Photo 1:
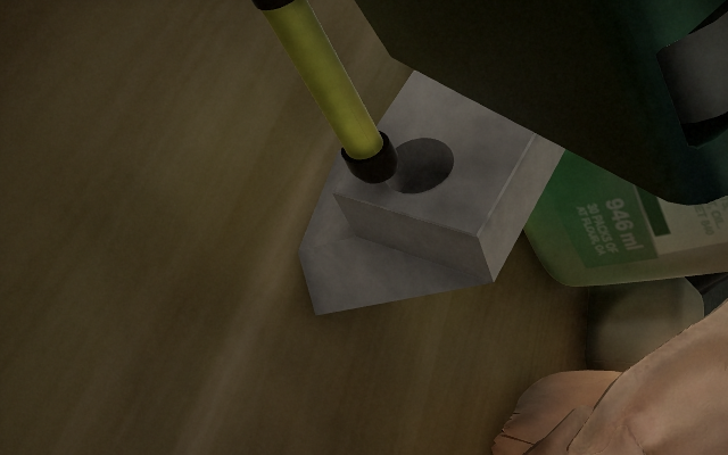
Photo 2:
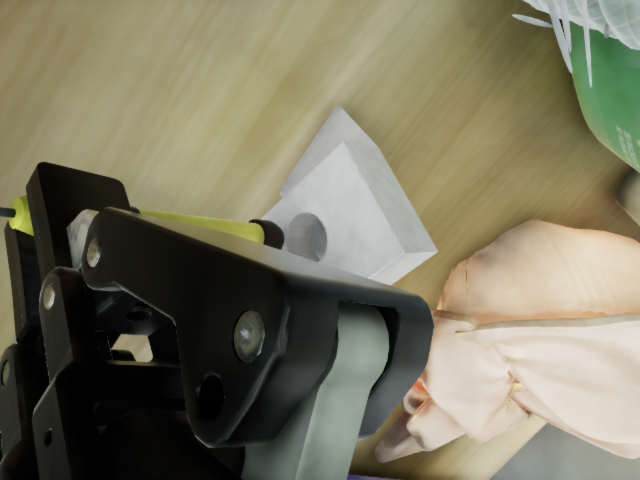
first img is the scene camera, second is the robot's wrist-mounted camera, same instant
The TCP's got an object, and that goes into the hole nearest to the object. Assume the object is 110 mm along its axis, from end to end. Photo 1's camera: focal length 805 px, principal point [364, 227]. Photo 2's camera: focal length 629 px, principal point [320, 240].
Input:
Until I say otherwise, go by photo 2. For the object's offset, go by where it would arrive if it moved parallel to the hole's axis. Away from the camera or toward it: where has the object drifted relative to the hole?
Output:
Away from it

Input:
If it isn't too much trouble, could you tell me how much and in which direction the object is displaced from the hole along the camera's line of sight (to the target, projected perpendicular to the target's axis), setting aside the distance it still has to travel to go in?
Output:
9.7 mm away from the camera

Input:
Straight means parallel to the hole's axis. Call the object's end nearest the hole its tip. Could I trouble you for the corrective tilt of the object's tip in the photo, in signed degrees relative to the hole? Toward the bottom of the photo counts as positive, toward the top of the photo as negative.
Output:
-7°

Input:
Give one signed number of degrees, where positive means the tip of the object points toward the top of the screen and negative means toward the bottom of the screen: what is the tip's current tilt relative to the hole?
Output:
-7

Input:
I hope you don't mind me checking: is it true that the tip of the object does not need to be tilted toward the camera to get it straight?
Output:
No
